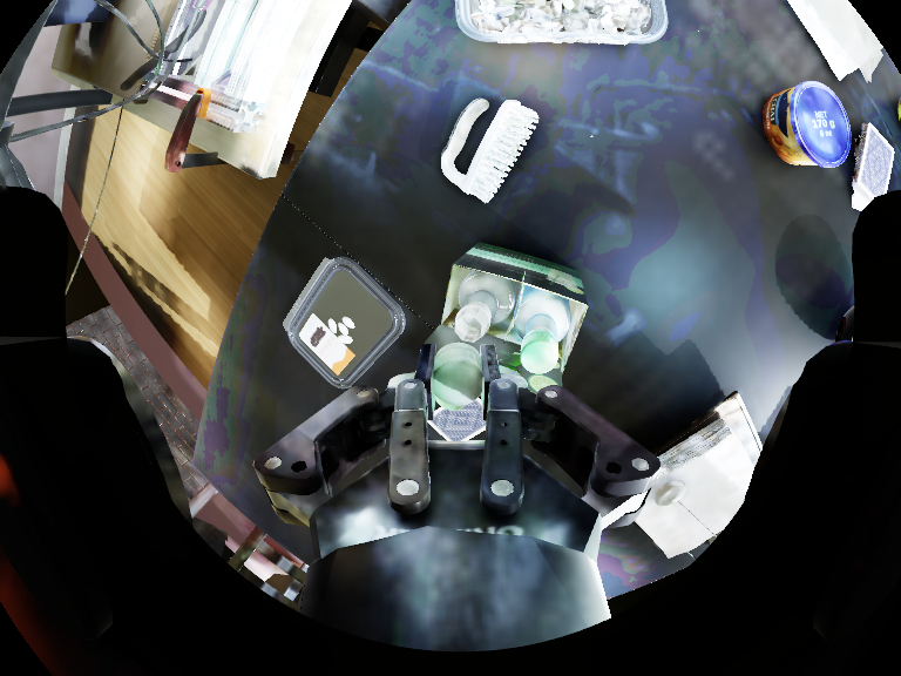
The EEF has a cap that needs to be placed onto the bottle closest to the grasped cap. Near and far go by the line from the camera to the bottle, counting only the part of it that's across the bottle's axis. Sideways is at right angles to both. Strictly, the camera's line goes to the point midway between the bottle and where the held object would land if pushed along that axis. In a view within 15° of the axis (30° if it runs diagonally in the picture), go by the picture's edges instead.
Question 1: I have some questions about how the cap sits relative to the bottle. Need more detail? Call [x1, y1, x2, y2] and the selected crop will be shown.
[400, 270, 530, 400]
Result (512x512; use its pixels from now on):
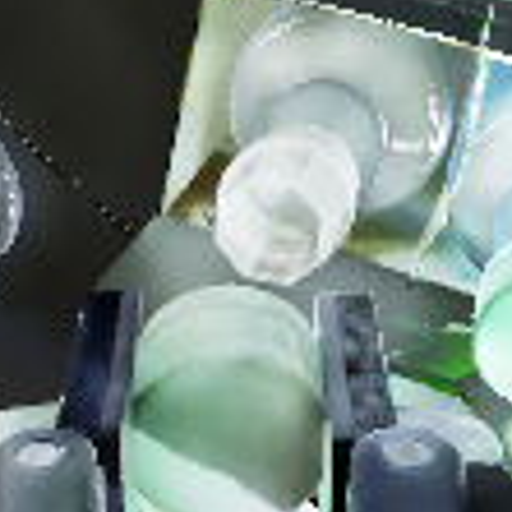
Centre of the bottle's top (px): [271, 230]
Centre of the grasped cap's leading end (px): [228, 371]
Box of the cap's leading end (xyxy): [132, 284, 323, 453]
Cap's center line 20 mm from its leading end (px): [227, 450]
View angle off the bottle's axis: 26.1°
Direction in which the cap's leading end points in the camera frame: [0.02, -0.40, 0.92]
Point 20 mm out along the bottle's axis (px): [244, 279]
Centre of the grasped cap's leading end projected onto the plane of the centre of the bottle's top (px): [312, 207]

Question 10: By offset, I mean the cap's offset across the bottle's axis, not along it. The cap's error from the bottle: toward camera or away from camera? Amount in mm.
Toward camera, 7.2 mm.

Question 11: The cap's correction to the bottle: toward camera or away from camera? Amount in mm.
Away from camera, 7.2 mm.

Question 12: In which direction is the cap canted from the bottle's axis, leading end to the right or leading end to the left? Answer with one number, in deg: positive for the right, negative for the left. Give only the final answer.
-11.9

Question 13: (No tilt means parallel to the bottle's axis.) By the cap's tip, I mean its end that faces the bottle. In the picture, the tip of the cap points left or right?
left

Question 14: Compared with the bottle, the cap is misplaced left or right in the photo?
Right

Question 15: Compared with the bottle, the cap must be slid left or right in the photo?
Left

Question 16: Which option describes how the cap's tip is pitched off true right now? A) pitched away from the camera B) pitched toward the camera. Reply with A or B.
A

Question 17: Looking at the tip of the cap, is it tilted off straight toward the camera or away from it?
Away
